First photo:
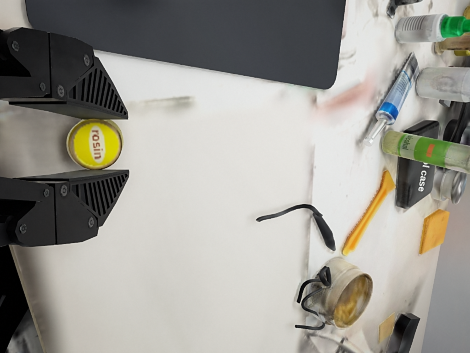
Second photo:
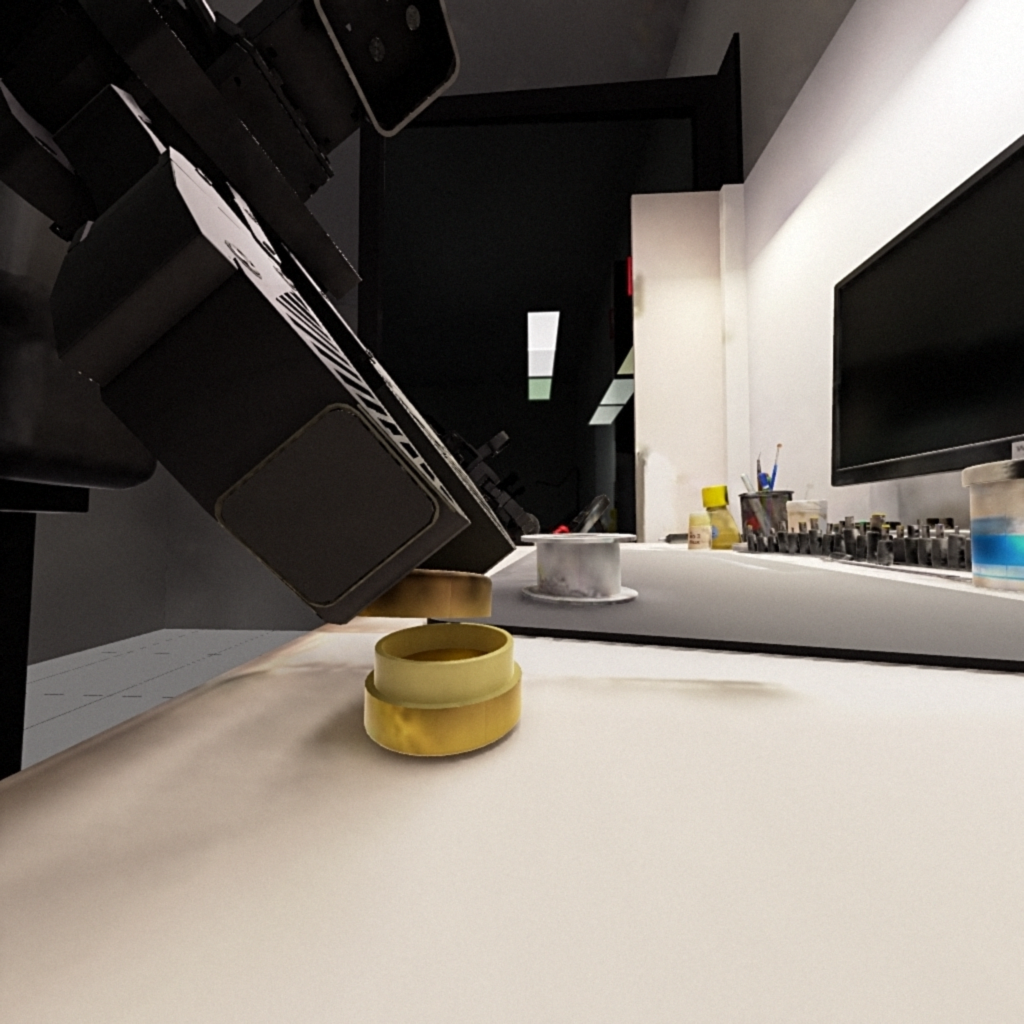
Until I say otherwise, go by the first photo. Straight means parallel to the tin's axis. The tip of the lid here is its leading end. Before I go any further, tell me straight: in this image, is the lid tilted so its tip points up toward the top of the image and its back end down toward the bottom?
No

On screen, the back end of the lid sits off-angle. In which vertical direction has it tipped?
Up

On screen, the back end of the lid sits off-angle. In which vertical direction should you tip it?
Down

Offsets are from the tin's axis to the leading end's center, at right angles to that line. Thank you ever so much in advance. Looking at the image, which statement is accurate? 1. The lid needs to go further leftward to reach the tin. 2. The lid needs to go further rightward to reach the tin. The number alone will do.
2

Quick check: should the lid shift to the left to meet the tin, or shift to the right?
It should shift to the right.
